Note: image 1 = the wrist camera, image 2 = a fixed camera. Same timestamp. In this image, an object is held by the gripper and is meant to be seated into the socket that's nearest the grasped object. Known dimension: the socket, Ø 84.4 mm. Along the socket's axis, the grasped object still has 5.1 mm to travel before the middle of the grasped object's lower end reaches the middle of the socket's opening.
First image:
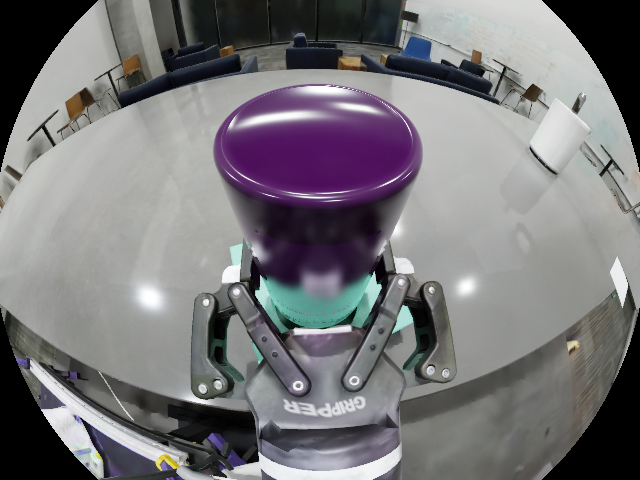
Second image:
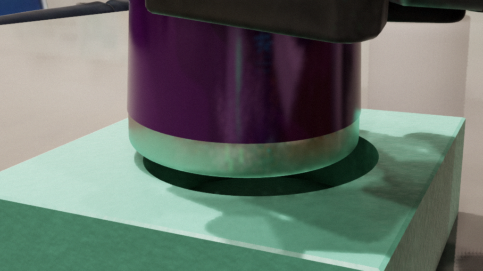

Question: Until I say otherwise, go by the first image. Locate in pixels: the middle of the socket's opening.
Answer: (316, 292)

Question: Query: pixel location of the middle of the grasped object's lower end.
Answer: (316, 282)

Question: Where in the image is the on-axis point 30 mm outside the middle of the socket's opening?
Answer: (317, 280)

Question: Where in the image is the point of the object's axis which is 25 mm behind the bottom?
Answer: (316, 272)

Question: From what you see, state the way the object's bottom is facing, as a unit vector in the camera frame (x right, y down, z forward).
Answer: [-0.02, 0.48, 0.88]

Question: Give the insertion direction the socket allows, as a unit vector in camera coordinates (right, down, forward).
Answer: [-0.03, 0.53, 0.85]

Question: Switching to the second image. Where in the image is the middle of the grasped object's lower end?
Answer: (243, 134)

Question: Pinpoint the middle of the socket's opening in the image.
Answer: (260, 151)

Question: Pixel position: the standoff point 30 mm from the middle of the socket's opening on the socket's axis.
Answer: (258, 70)

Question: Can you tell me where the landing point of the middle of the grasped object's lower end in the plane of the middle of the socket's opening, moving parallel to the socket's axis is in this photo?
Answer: (243, 147)

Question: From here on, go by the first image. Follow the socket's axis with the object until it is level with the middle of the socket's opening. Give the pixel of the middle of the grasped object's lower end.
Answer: (316, 284)

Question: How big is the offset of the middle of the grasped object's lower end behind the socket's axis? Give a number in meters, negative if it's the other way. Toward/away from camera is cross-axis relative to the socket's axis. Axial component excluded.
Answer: 0.0079

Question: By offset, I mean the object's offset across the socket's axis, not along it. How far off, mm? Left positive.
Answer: 0.8 mm

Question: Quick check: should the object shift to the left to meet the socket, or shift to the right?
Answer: It should shift to the right.

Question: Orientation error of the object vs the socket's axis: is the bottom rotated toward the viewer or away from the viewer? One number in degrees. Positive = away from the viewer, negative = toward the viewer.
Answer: 3

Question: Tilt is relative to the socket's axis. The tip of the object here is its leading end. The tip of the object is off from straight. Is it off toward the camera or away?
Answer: away

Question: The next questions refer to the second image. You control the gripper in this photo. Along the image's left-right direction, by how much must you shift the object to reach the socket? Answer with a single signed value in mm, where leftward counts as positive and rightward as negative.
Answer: -5.9 mm

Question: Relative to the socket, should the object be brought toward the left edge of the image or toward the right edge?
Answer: It should be brought toward the right edge.

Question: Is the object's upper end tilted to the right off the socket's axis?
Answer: Yes

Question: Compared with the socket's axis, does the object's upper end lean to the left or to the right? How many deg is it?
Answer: Right, 2 deg
